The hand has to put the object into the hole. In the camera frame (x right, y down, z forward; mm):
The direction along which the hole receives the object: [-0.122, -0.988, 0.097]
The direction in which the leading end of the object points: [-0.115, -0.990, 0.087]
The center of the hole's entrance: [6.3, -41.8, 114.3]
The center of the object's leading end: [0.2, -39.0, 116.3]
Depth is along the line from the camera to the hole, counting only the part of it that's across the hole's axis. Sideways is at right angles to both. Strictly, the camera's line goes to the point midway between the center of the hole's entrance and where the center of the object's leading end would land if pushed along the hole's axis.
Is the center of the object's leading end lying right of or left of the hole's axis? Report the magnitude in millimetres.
left, 6.6 mm

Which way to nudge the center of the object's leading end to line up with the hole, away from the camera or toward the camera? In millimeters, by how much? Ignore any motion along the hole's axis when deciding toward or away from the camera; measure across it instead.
toward, 1.7 mm

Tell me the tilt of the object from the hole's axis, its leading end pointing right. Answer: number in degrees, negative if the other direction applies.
0
